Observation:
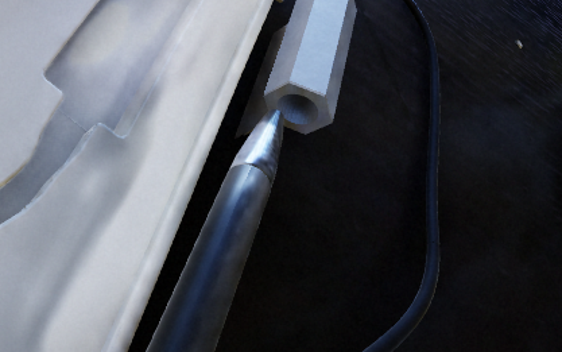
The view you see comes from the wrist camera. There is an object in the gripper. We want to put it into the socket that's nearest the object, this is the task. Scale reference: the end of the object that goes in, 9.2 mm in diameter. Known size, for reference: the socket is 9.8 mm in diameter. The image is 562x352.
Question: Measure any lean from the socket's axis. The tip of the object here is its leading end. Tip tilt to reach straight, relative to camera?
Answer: 9.4° toward the camera.
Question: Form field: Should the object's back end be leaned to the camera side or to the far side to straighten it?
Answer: The back end should be leaned 9.4° to the far side.
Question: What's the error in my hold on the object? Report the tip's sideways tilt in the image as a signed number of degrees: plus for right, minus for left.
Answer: 2.6°
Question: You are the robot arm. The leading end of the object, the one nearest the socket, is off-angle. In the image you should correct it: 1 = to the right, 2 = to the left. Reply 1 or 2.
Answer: 2
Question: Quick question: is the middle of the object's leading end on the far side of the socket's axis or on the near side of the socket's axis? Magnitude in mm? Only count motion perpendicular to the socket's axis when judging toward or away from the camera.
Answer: 0.6 mm to the near side
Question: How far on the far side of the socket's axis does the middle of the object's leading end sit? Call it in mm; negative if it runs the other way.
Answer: -0.6
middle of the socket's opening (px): (297, 109)
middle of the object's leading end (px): (275, 116)
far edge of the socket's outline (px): (293, 122)
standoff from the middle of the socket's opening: 4.6 mm
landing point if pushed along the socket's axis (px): (279, 101)
